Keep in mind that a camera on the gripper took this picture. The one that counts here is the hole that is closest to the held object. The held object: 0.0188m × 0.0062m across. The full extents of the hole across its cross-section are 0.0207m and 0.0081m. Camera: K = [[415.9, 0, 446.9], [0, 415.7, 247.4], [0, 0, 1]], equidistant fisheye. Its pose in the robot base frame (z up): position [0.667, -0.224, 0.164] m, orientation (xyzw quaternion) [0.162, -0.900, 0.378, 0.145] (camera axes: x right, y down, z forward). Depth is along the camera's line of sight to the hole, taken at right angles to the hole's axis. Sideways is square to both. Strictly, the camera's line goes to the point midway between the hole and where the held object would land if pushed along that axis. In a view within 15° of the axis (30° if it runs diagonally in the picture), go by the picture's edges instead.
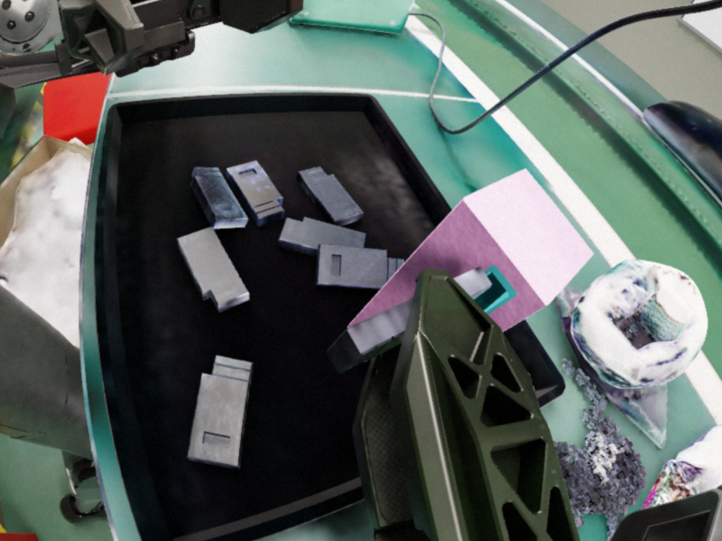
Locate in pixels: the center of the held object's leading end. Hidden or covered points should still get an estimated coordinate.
x=466, y=291

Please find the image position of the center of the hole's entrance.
x=478, y=299

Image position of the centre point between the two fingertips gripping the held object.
x=403, y=297

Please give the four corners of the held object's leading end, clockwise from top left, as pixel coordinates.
x=443, y=295, x=479, y=265, x=493, y=285, x=454, y=314

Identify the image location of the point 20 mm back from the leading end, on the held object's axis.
x=412, y=318

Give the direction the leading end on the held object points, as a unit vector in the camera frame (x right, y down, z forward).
[0.68, -0.27, 0.69]

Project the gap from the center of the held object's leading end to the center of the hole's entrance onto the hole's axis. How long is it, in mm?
2.9 mm

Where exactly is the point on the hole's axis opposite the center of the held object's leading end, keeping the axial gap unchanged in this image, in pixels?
x=472, y=304

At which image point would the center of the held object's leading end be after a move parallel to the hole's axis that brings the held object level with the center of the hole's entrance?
x=472, y=286

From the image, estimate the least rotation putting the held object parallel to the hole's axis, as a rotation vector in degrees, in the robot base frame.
[-2, 1, 7]

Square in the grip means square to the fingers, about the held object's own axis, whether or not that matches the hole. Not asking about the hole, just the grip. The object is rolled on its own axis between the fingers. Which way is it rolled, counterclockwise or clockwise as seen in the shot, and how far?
Clockwise, 5°

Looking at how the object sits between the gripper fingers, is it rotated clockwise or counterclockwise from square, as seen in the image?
Clockwise

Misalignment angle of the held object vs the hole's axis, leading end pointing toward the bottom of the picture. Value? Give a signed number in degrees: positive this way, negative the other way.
7

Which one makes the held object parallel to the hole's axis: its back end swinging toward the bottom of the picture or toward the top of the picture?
Down

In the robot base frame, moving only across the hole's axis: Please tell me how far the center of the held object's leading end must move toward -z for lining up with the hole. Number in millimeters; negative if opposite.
2.0

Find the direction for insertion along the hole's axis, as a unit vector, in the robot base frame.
[-0.51, -0.86, 0.00]

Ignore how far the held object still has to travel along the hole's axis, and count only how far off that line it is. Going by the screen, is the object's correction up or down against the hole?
The correction is down on the screen.

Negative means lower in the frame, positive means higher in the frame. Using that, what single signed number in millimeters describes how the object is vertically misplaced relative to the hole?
+3.9 mm
